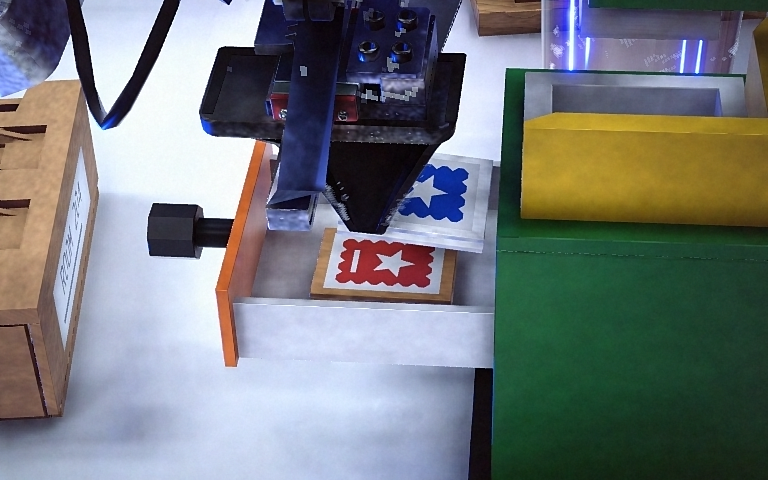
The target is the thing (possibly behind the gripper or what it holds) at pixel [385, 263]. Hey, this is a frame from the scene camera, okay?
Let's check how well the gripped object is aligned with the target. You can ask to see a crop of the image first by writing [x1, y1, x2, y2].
[240, 110, 580, 450]
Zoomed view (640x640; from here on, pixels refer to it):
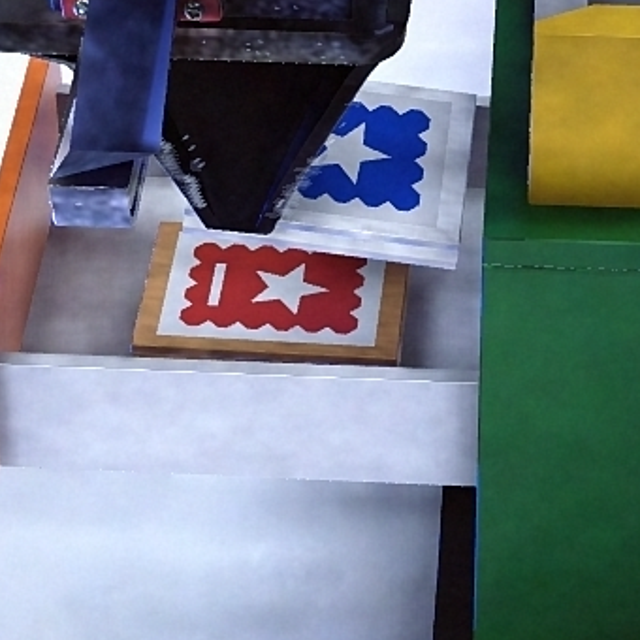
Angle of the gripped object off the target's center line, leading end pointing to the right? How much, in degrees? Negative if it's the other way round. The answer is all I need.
-4
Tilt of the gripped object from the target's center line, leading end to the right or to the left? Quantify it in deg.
4° left
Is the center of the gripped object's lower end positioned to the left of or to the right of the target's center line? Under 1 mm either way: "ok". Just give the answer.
right
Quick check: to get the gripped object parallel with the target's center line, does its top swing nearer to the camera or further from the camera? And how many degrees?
11° further
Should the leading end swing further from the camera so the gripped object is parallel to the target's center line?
no
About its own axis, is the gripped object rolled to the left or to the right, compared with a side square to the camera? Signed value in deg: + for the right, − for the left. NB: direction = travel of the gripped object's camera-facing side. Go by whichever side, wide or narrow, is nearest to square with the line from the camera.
-2
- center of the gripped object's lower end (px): (330, 175)
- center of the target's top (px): (274, 288)
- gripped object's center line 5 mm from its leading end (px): (333, 153)
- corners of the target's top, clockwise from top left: (160, 219), (414, 234), (395, 361), (128, 344)
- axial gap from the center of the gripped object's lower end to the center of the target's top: 22.1 mm
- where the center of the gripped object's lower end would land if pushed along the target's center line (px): (332, 287)
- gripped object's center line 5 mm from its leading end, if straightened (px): (330, 149)
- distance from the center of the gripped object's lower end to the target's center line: 9.3 mm
